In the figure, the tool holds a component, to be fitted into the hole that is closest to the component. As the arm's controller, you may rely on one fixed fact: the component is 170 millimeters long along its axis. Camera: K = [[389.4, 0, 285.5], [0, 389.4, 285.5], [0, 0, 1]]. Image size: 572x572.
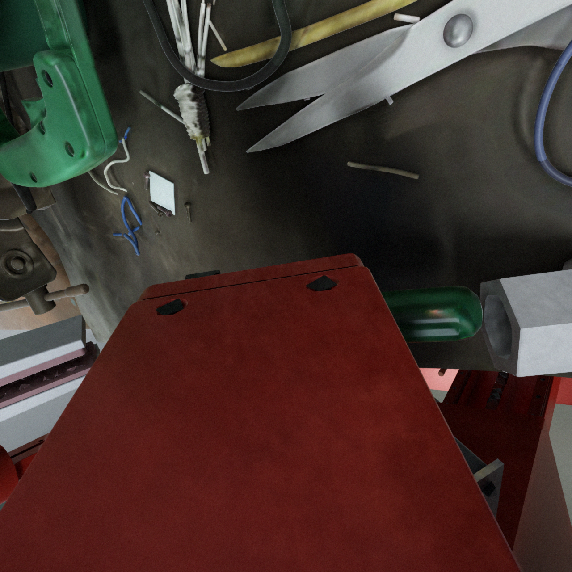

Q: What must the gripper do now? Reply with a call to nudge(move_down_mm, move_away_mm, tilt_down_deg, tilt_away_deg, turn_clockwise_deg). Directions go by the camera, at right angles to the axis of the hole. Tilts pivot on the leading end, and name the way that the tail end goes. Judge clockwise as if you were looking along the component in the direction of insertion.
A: nudge(7.6, -3.9, 4, -5, 0)
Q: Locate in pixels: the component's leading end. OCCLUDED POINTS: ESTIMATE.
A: [481, 311]
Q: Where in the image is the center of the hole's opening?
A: [497, 326]
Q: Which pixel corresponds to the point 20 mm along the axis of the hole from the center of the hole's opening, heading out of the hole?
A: [451, 331]
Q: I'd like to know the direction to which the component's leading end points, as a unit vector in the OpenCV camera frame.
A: [0.97, -0.08, -0.23]
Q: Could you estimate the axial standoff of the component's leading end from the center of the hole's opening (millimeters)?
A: 4.3
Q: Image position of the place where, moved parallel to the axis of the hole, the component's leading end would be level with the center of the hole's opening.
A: [490, 310]
